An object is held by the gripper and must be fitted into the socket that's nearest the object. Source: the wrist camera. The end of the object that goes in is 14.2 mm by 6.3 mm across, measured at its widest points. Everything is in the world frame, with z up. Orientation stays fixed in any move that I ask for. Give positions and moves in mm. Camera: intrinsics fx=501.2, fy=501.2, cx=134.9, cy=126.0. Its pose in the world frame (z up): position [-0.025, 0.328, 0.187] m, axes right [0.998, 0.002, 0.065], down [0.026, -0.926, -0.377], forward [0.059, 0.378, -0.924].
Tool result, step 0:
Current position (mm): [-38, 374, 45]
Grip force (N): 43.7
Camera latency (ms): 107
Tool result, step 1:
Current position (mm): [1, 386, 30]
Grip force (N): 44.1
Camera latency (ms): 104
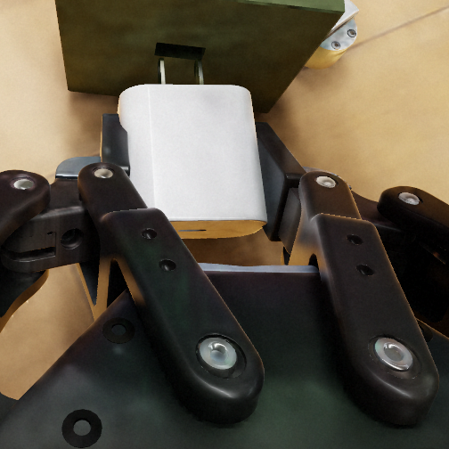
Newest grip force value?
44.1 N
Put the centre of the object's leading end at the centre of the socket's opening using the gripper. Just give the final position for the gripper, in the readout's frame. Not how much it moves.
[1, 388, 33]
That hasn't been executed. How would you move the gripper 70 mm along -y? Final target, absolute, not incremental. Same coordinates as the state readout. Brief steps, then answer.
Now at [1, 386, 30]
Move by [0, -70, 0]
x: 1 + 0 = 1
y: 386 - 70 = 316
z: 30 + 0 = 30
Answer: [1, 316, 30]
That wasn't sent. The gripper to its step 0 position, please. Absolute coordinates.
[-38, 374, 45]
